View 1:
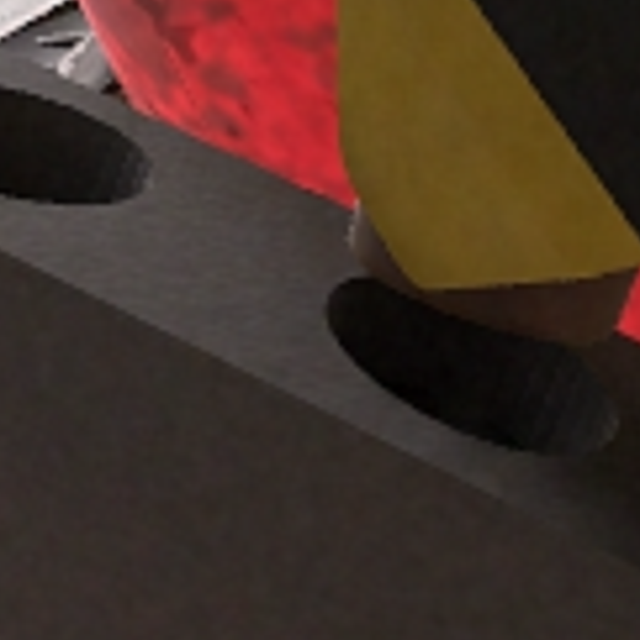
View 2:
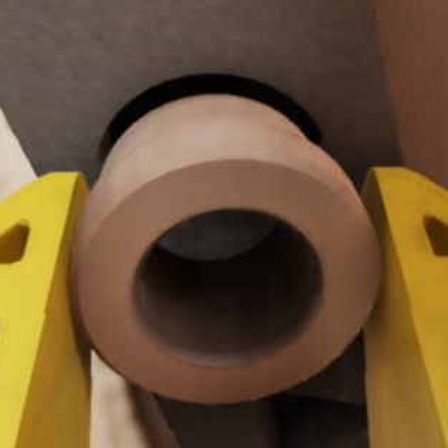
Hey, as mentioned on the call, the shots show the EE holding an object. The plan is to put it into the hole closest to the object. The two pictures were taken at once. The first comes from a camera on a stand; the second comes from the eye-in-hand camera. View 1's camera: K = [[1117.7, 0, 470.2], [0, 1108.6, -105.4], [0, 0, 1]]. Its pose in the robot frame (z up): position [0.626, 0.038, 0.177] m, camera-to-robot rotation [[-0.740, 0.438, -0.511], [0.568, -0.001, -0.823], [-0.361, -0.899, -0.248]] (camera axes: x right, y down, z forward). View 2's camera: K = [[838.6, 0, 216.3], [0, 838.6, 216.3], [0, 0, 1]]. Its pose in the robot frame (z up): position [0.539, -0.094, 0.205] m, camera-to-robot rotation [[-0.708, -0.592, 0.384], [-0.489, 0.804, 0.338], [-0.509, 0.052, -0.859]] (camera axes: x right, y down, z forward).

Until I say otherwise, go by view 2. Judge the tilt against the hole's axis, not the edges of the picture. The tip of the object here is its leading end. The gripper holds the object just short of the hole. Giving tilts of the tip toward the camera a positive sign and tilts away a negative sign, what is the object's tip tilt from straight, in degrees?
-8°
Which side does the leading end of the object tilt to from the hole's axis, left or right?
left
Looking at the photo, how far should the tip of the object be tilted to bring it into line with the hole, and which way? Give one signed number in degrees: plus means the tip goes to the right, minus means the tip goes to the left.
6°
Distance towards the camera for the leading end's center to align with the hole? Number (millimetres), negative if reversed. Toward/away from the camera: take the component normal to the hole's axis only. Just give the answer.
-1.8
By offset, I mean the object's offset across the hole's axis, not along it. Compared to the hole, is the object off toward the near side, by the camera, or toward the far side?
Toward the near side, 1.8 mm.
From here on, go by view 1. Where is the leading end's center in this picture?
[478, 291]
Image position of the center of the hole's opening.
[471, 354]
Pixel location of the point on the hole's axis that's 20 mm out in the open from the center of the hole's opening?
[540, 181]
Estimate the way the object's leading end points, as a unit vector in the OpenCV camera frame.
[-0.30, 0.95, -0.12]
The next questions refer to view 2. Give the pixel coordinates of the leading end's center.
[210, 195]
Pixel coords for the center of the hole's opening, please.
[213, 177]
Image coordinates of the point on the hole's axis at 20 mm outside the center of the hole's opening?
[210, 274]
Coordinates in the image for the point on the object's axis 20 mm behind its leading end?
[226, 281]
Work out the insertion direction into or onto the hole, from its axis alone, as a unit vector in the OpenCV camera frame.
[0.02, -0.62, 0.79]
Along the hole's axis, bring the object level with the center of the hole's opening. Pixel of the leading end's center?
[211, 167]
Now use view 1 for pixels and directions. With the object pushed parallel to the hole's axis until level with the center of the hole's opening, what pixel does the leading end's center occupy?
[456, 346]
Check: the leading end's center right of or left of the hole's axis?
left
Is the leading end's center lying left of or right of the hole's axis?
left
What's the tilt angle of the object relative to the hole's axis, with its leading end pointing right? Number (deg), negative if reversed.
5
